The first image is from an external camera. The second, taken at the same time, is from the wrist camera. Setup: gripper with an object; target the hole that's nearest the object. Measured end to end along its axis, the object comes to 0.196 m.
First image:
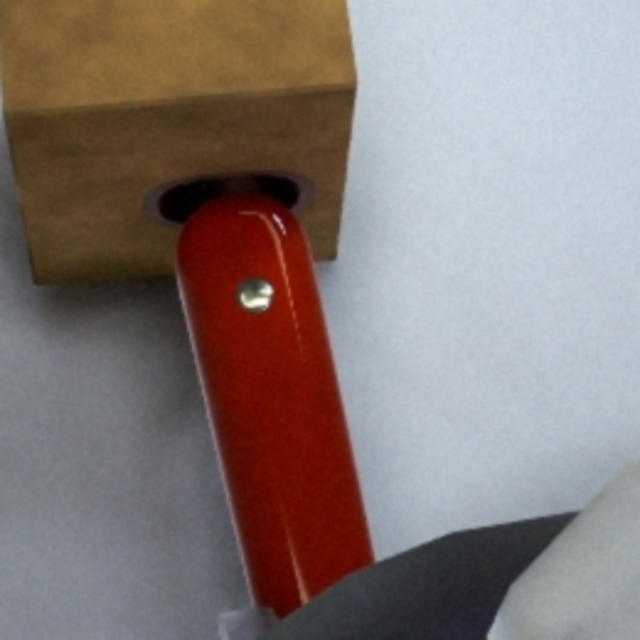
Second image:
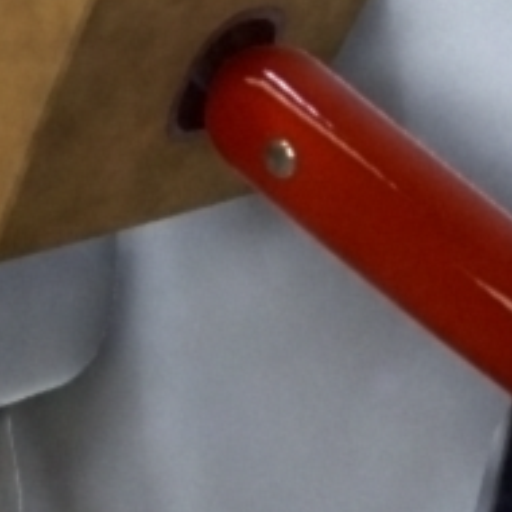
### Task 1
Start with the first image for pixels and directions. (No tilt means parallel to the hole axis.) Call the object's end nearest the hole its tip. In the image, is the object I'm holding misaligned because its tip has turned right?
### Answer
No

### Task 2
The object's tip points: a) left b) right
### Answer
a

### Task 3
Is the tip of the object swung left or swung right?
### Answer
It's swung left.
